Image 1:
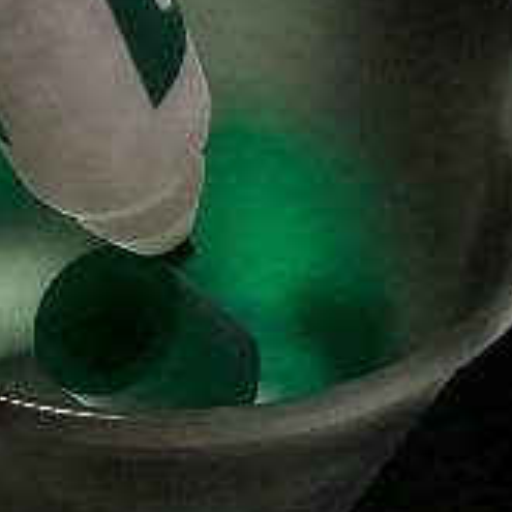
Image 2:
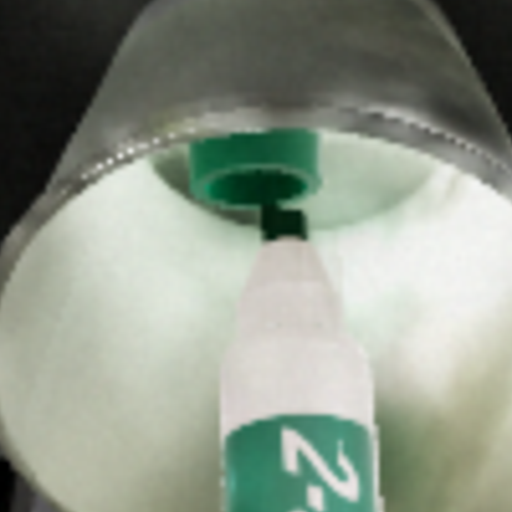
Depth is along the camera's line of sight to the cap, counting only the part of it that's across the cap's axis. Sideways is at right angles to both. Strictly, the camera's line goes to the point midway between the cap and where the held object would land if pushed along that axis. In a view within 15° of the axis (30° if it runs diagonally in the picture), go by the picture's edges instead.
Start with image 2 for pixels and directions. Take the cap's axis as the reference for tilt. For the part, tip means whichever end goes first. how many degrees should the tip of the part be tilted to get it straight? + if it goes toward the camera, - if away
+10.5°
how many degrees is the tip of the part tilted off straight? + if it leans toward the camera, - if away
-10.5°
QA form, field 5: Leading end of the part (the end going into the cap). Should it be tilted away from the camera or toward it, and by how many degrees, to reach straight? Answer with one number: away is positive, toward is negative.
-10.5°
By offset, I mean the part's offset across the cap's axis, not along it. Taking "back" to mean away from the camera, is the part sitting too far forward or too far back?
too far forward
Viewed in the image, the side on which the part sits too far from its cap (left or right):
Right
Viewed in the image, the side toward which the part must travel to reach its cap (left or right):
Left
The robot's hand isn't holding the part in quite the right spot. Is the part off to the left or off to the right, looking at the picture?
It's off to the right.
